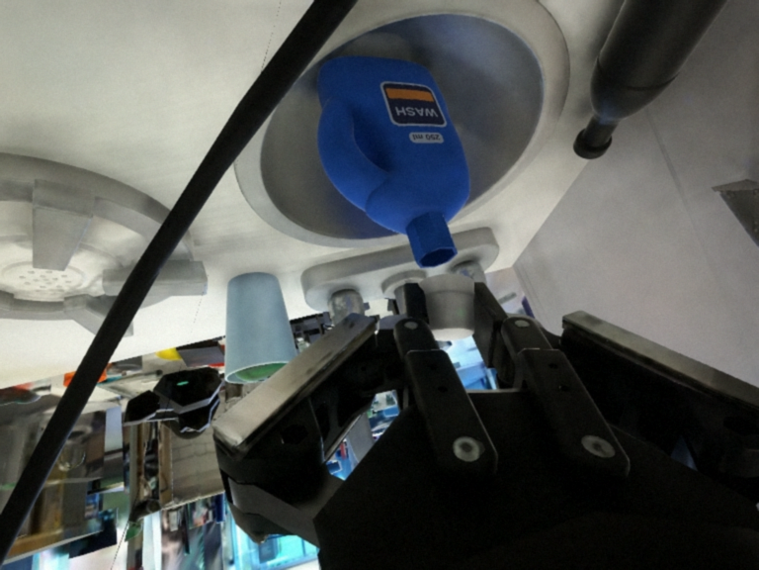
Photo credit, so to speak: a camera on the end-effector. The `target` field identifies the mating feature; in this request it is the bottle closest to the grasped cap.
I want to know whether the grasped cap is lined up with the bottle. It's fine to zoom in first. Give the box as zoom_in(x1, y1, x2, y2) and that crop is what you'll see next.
zoom_in(380, 200, 520, 340)
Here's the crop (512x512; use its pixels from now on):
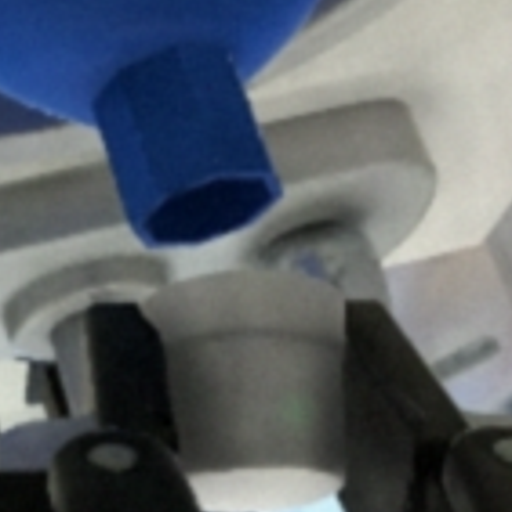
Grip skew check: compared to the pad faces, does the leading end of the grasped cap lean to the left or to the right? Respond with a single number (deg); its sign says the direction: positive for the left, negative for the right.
-1
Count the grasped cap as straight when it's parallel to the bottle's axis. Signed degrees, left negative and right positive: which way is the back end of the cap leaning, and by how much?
-14°
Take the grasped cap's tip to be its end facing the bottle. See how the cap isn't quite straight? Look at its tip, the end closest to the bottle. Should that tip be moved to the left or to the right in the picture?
Left
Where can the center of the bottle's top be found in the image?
(207,211)
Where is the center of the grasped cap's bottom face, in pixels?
(237,311)
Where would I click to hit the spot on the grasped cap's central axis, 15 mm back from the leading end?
(246,427)
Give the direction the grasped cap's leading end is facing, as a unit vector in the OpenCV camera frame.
[0.00, -0.92, 0.39]
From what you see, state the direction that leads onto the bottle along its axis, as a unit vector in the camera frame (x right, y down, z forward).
[-0.24, -0.89, 0.39]
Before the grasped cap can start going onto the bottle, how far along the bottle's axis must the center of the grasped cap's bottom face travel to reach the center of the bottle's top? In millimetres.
14.2 mm
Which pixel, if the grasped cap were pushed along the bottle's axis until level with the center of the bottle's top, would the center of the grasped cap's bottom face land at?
(202,211)
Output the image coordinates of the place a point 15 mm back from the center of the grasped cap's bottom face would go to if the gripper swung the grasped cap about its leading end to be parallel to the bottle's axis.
(277,423)
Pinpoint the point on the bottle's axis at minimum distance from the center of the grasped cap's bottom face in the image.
(242,311)
